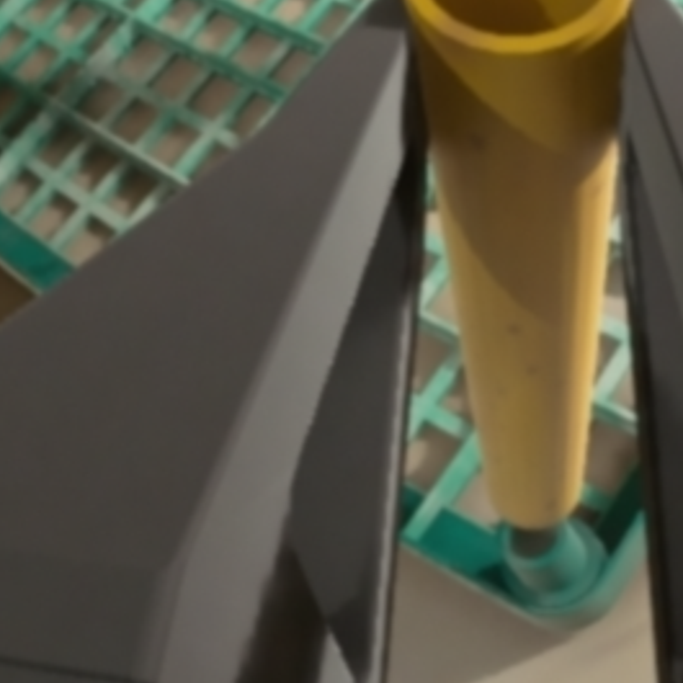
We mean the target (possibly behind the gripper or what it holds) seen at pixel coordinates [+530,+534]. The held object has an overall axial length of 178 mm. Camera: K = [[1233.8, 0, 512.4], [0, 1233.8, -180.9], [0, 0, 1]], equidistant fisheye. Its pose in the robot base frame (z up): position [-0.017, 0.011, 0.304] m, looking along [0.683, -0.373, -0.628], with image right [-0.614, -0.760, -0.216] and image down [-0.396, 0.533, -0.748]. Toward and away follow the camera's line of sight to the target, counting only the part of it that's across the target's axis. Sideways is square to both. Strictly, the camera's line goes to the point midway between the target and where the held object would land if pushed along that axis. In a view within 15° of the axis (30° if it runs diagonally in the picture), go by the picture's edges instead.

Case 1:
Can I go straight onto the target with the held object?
No. Tilt the held object's tail end 7° left and 10° away from the camera, pivoting on its bottom. Shift the held object 6.5 mm left and 4.8 mm toward the camera. Then slide it straight on.

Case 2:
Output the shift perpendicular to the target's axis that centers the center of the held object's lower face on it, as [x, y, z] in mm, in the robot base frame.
[-4.0, 7.0, 0.0]

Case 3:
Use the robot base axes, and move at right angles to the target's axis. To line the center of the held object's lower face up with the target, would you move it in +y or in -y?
+y

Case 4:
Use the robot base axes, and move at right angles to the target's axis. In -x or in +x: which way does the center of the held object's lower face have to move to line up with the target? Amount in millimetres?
4.0 mm -x

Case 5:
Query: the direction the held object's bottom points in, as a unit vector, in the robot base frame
[0.19, 0.09, -0.98]

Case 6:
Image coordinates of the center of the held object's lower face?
(533, 484)

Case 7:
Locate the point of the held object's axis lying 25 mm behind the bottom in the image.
(532, 454)

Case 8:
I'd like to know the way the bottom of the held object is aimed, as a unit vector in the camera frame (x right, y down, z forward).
[0.02, 0.71, 0.71]

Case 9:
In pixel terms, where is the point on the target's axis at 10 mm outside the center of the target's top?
(520, 521)

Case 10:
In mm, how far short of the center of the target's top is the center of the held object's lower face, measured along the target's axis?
11.5 mm

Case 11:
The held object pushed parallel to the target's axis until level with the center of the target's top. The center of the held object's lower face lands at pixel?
(544, 501)

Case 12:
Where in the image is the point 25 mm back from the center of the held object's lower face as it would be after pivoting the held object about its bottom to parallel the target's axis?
(506, 444)
